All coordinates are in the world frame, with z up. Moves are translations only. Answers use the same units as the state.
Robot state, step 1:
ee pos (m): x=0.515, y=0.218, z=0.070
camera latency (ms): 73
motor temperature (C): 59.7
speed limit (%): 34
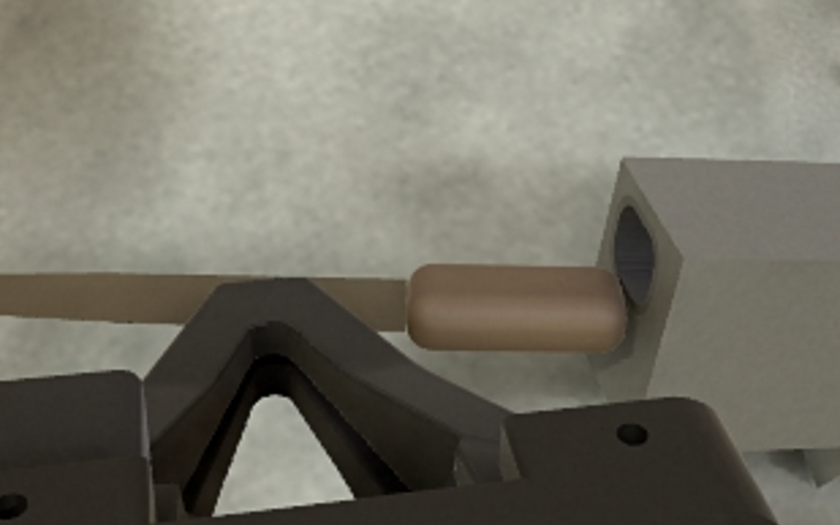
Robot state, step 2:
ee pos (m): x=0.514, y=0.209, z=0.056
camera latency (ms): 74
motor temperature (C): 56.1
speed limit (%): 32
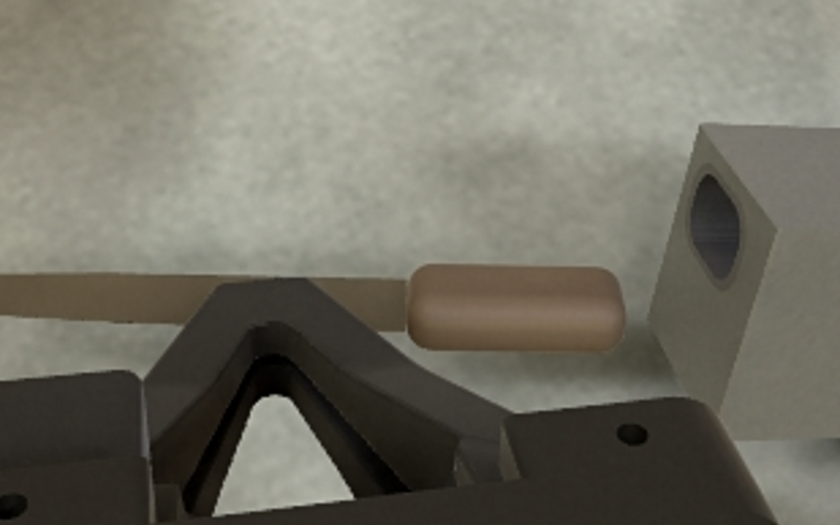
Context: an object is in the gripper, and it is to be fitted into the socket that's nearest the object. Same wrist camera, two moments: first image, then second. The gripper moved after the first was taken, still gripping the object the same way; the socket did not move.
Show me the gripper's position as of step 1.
x=0.515, y=0.218, z=0.070
